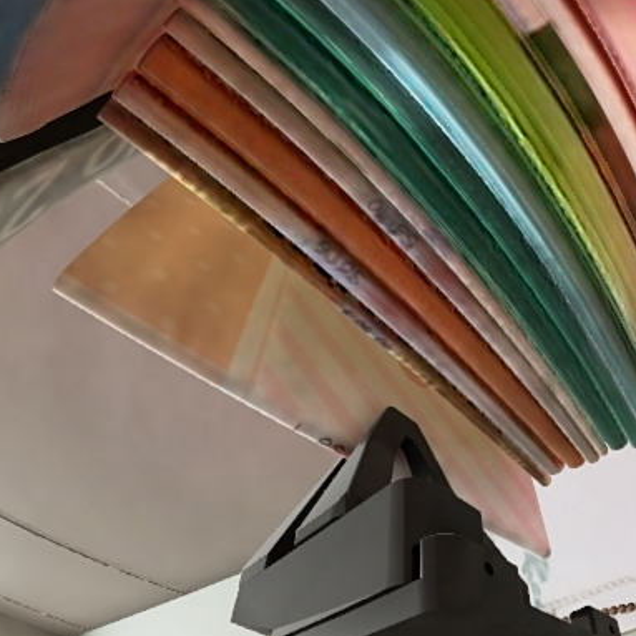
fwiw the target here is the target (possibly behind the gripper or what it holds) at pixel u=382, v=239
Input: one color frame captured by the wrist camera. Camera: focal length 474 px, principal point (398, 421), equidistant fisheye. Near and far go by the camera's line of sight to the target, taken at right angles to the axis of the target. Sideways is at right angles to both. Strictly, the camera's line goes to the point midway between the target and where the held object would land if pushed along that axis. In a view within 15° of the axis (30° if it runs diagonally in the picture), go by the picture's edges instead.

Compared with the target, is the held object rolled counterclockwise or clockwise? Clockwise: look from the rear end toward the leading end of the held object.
Counterclockwise
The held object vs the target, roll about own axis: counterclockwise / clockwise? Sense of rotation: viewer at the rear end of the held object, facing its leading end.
Counterclockwise
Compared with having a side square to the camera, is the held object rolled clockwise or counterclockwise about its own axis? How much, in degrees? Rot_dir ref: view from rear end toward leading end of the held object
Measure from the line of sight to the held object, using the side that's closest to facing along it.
22° clockwise
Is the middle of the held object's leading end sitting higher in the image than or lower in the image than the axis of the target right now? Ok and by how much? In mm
26.1 mm lower
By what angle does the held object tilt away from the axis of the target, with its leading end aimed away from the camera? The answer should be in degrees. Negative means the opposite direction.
-1
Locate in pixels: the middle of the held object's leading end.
(371, 321)
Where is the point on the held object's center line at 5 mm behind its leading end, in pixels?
(363, 328)
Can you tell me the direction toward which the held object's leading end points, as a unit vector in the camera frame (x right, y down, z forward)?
[0.67, -0.54, -0.50]
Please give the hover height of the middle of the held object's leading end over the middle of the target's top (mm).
23.6
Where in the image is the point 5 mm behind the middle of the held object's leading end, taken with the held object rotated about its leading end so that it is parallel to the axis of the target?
(362, 327)
